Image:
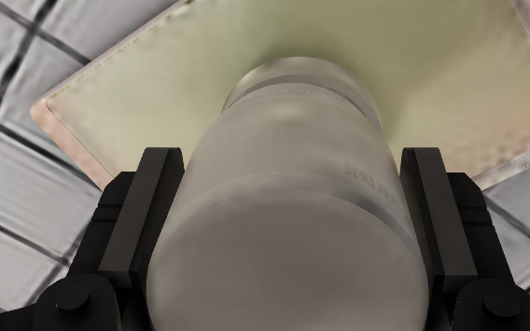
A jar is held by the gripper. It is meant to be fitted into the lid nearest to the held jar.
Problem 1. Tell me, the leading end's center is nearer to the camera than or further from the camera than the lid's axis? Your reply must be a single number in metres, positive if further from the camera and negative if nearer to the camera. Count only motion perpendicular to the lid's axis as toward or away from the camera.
-0.0072
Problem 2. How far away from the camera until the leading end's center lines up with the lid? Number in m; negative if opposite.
0.0072
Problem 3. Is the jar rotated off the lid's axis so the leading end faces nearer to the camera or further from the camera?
further
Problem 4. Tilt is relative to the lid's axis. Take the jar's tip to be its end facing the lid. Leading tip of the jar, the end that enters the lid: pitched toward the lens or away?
Away
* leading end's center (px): [293, 163]
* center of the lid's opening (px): [299, 152]
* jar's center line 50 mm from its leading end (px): [286, 296]
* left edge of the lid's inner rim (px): [221, 151]
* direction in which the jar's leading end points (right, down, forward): [0.05, -0.42, 0.90]
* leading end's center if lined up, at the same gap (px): [298, 187]
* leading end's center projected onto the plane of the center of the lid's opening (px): [293, 129]
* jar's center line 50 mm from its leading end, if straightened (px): [289, 315]
